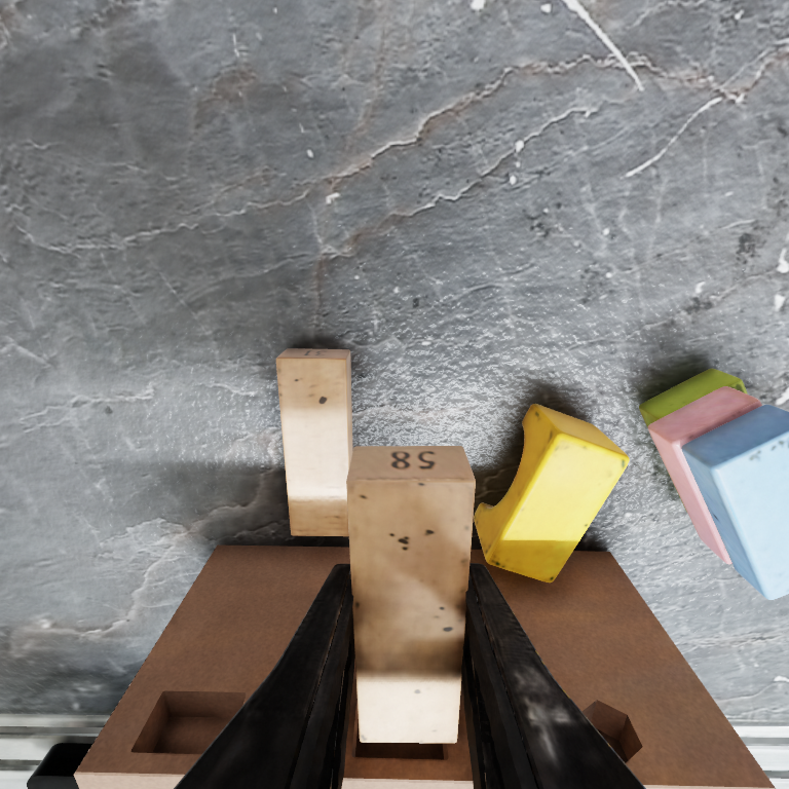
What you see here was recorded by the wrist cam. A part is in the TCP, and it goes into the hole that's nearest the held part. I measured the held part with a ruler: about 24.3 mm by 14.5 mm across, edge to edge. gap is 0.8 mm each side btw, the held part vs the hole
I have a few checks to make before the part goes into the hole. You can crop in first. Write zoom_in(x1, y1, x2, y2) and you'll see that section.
zoom_in(190, 329, 650, 789)
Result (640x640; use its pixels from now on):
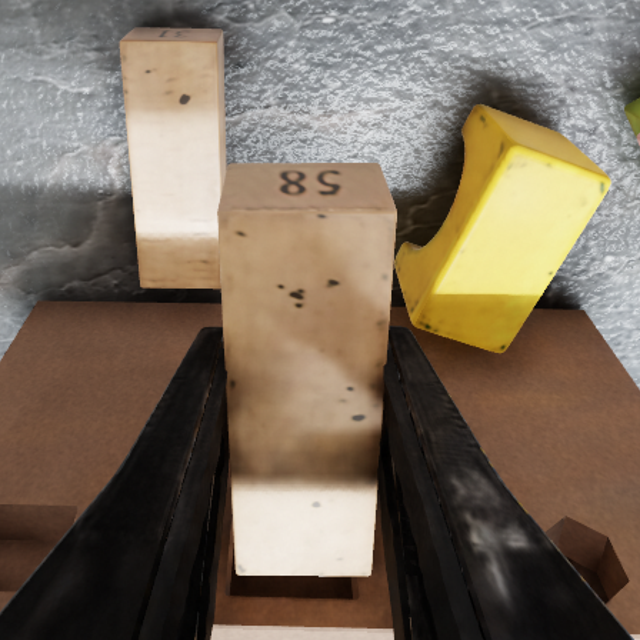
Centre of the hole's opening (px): x=292, y=551
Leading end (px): x=302, y=534
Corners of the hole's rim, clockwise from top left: x=232, y=508, x=351, y=511, x=359, y=599, x=224, y=596
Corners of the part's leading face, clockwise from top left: x=241, y=495, x=361, y=495, x=371, y=578, x=235, y=578
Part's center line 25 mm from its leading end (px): x=303, y=437
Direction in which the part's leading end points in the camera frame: [0.00, 0.94, 0.33]

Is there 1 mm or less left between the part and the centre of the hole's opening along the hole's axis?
No
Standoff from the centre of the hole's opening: 12.1 mm
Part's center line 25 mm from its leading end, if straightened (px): x=304, y=437
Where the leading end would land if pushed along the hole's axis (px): x=301, y=575
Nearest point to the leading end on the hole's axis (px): x=292, y=510

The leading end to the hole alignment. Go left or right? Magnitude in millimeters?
1.9 mm left

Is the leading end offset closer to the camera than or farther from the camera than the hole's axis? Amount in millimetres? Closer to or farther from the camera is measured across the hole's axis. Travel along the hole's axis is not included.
4.2 mm closer

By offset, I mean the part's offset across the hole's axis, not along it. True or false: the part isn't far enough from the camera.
True

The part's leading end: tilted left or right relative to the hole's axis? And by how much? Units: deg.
1° right

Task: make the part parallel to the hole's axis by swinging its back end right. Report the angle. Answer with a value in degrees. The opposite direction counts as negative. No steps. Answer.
1
